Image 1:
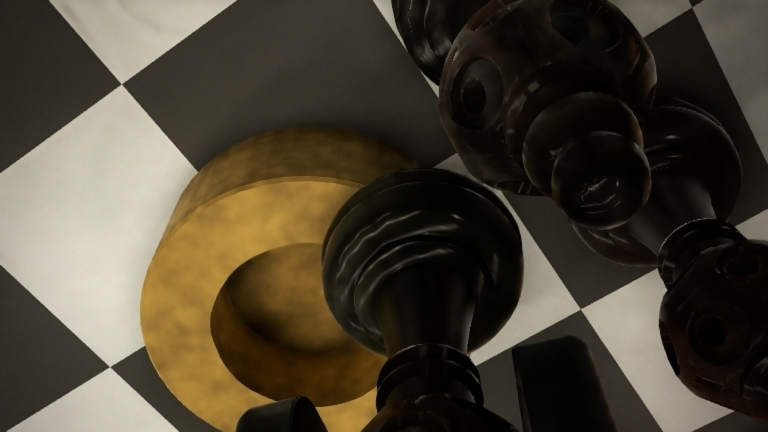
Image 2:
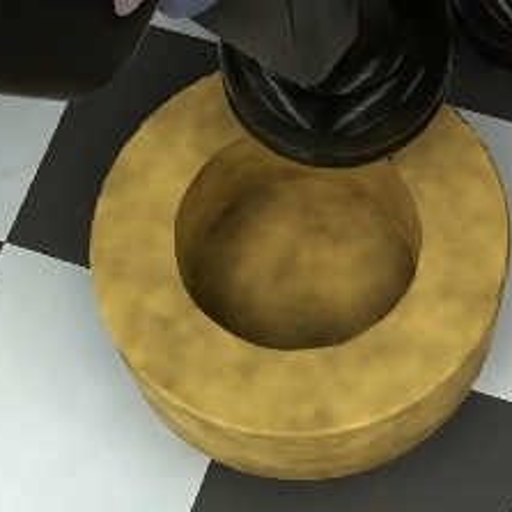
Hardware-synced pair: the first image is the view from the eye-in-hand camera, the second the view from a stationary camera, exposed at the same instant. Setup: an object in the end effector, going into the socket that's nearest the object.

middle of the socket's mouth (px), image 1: (310, 330)
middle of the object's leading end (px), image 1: (422, 253)
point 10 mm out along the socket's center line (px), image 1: (306, 371)
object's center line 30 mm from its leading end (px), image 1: (433, 407)
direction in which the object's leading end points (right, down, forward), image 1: [0.00, -0.53, 0.85]
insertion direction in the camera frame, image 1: [-0.03, -0.47, 0.88]
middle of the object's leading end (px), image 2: (335, 66)
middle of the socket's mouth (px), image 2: (296, 234)
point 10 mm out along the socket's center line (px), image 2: (291, 195)
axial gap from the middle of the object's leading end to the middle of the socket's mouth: 2.1 mm
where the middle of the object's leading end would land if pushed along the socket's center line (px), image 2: (335, 76)
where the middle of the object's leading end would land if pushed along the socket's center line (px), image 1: (421, 245)
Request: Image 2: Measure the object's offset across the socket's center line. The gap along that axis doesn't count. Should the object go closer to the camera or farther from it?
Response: Closer
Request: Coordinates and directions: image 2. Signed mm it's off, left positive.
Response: -6.5 mm
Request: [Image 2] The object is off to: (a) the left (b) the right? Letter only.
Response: b
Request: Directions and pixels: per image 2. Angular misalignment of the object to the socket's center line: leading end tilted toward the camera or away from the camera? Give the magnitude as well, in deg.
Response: away, 5°
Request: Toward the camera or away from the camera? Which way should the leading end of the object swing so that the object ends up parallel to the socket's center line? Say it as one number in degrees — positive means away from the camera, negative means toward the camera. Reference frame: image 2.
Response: -5
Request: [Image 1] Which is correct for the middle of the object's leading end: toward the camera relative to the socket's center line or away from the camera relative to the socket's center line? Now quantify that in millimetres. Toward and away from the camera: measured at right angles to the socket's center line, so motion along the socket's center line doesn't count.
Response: toward, 14.7 mm
